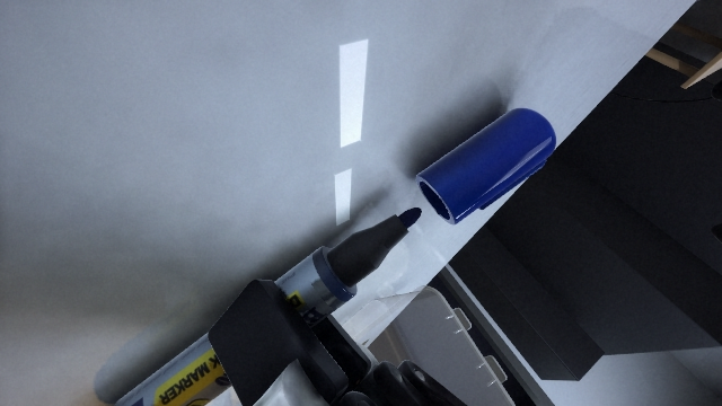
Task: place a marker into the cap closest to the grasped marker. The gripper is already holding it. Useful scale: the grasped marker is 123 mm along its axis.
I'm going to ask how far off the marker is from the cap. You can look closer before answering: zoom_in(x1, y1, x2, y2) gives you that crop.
zoom_in(330, 140, 470, 280)
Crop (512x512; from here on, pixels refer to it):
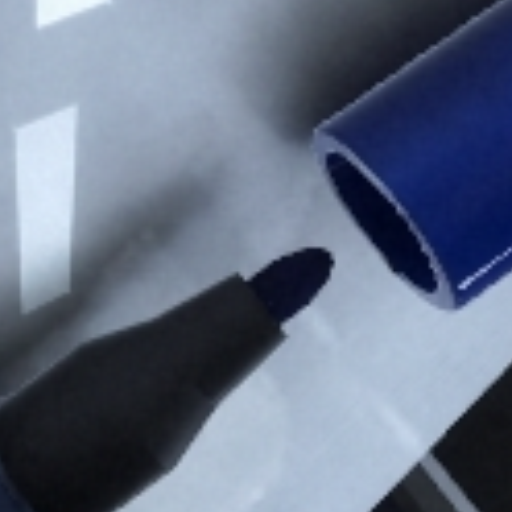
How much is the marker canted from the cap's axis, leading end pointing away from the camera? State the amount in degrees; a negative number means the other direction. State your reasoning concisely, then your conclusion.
If it were straight, the marker would be seen about 80° from end-on
It's seen about 85° from end-on
Its tail end leans 85 - 80 = 5° away from the camera, so its leading end points towards the camera
So: -5
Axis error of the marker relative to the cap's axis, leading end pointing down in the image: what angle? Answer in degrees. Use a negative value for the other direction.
-1
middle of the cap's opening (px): x=379, y=222
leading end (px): x=331, y=252
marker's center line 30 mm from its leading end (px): x=43, y=467
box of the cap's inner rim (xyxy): [326, 151, 438, 293]
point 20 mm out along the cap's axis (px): x=172, y=369
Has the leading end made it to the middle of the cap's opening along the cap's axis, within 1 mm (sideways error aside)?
no
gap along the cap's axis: 3.9 mm
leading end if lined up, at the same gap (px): x=338, y=251
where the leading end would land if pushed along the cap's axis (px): x=370, y=224
